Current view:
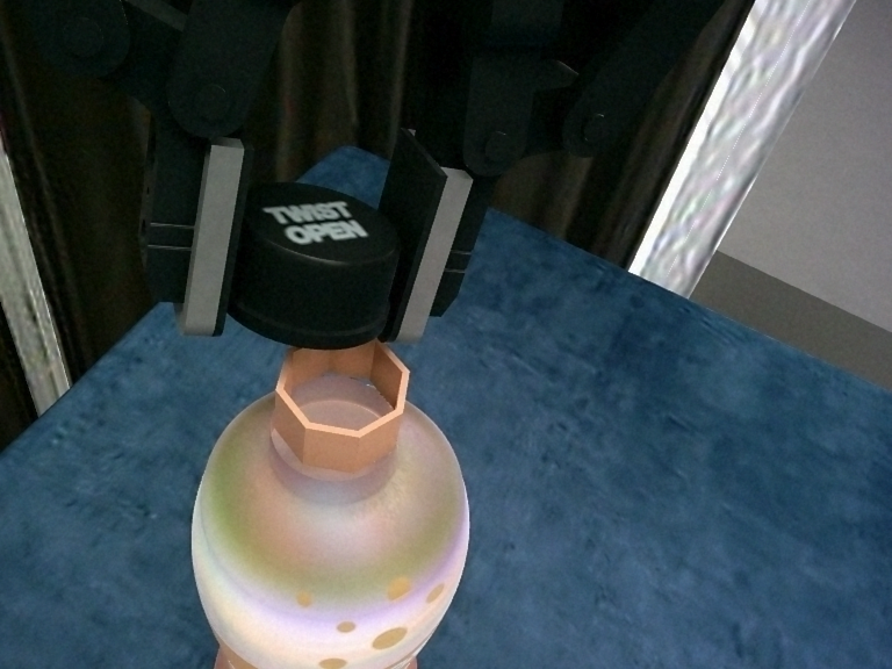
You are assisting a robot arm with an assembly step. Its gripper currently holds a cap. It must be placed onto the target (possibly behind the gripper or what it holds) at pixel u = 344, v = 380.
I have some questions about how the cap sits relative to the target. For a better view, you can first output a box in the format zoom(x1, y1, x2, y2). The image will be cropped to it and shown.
zoom(110, 140, 490, 520)
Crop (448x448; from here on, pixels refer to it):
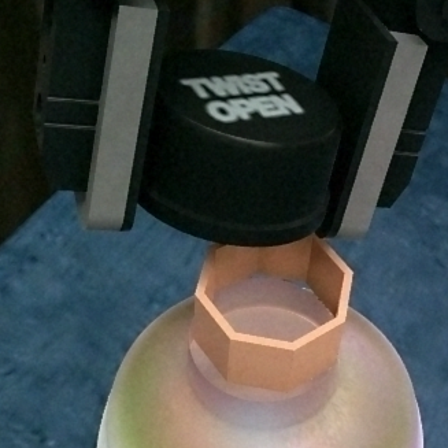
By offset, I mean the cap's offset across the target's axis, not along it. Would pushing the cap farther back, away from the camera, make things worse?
Yes
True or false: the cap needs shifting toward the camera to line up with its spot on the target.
True
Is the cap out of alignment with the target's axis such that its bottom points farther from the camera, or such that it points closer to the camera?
closer
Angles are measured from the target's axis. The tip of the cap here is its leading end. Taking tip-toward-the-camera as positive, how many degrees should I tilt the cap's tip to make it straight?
-17 degrees
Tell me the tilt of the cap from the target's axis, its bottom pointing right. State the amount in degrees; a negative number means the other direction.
-8
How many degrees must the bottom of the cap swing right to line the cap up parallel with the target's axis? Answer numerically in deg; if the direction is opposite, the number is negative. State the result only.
8
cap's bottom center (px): [226, 186]
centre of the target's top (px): [276, 282]
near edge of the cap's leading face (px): [223, 244]
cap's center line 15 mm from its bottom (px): [246, 105]
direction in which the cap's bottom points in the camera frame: [-0.29, 0.81, 0.51]
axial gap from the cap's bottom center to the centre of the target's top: 17 mm
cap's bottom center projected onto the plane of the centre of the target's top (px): [222, 251]
